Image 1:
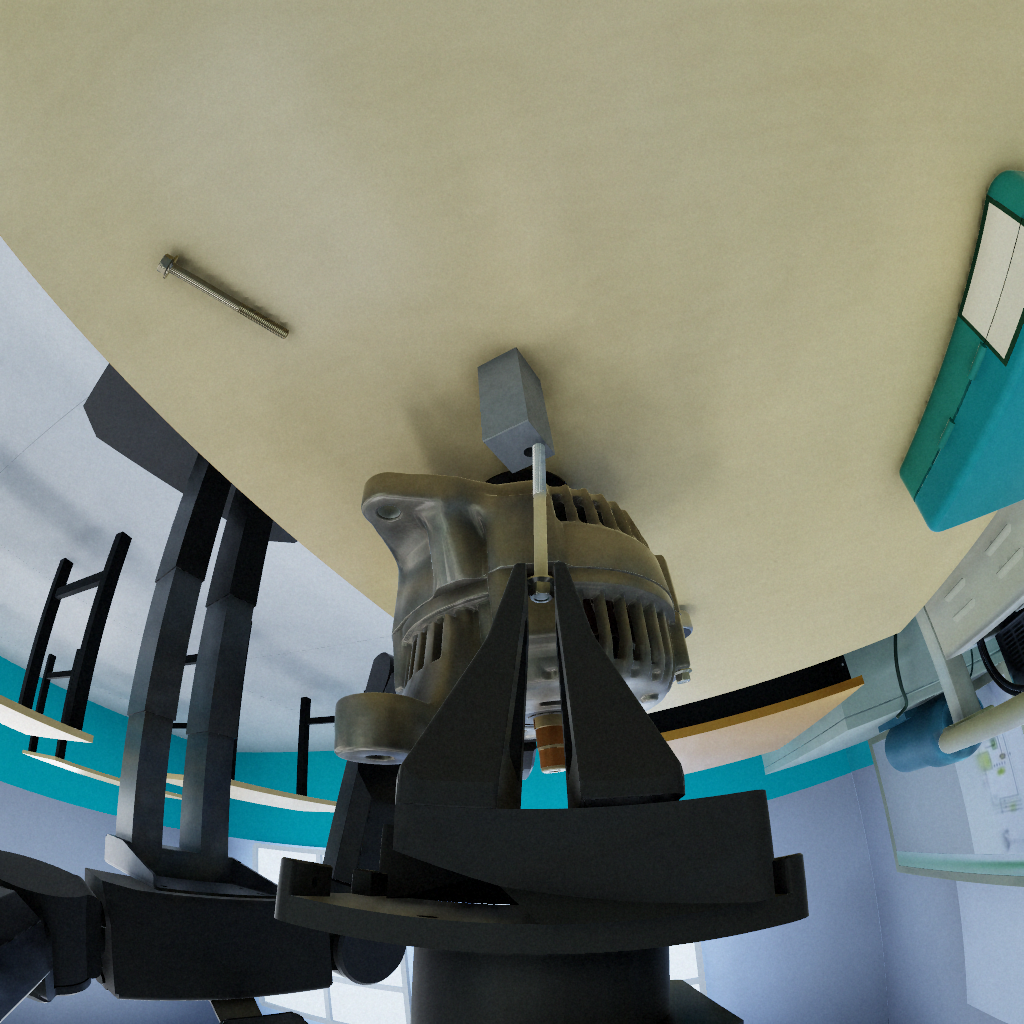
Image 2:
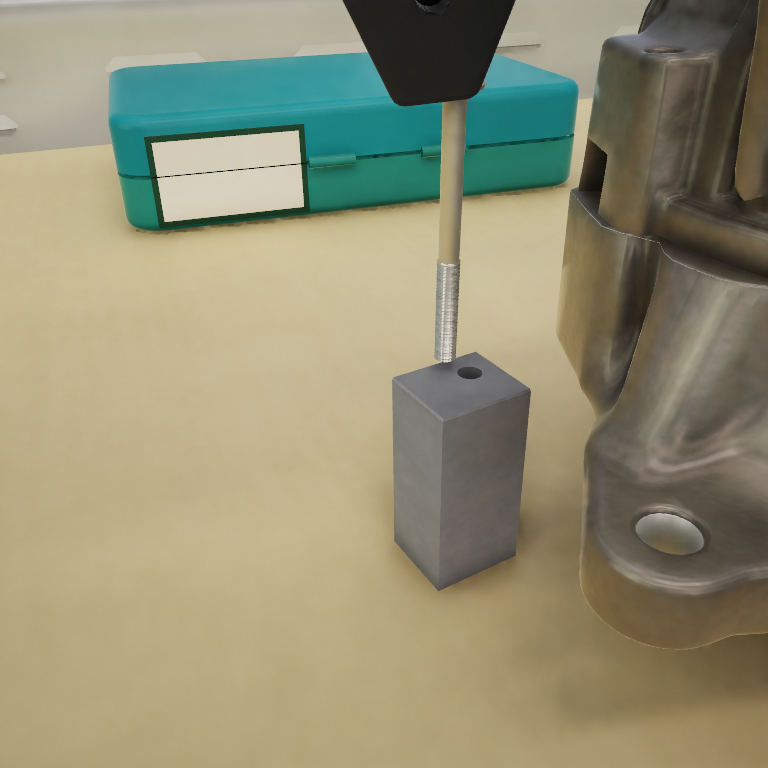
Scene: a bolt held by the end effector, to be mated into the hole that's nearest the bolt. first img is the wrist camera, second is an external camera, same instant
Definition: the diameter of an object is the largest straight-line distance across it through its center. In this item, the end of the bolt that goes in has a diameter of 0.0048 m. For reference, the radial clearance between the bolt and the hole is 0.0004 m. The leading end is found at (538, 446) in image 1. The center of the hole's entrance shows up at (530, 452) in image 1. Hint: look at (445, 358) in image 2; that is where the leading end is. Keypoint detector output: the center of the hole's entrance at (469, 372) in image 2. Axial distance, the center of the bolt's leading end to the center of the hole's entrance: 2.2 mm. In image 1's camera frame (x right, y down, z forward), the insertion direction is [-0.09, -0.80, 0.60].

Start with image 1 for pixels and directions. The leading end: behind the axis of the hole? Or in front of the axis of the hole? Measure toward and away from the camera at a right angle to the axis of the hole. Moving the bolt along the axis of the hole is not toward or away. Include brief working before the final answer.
Image 1: leading end at (538, 446), hole at (530, 452)
Image 2: leading end at (445, 358), hole at (469, 372)
Let g be the gap along the axis, d the offset away from image 1's camera, and s the offset to the right in image 1
s ≈ 3.4 mm
In image 1 it looks -1.7 mm out along the axis: 0.73 g + 0.68 d - 0.01 s = -1.7
In image 2 it looks -5.6 mm across the axis (right is positive): 0.96 d - 0.27 s = -5.6
Solving: g = 2.3 mm, d = -4.9 mm
=> in front
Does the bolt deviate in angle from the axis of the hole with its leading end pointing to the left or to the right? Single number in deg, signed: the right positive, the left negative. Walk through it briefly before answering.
Leading end at (538, 446)
50 mm back along its center line: (540, 559)
If it were straight, that would be at (557, 558)
The difference has a component of 16.5 px to the left
At about 3.14 px/mm, that's 16.5 / 3.14 = 5.3 mm
Its tail end leans asin(5.3 / 50) = 6° that way, so its leading end points to the right
=> 6
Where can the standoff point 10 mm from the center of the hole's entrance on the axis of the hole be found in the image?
(533, 471)
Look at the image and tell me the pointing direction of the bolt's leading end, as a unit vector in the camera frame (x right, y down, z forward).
[0.02, -0.80, 0.60]
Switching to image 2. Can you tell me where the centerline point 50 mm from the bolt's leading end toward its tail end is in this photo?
(453, 133)
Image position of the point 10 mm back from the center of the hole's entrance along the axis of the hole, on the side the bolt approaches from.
(471, 332)
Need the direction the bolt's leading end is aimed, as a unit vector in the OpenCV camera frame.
[0.02, 0.80, 0.60]
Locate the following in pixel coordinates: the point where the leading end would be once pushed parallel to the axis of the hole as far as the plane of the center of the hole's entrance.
(444, 367)
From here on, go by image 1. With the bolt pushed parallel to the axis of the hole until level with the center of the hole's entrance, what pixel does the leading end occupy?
(537, 442)
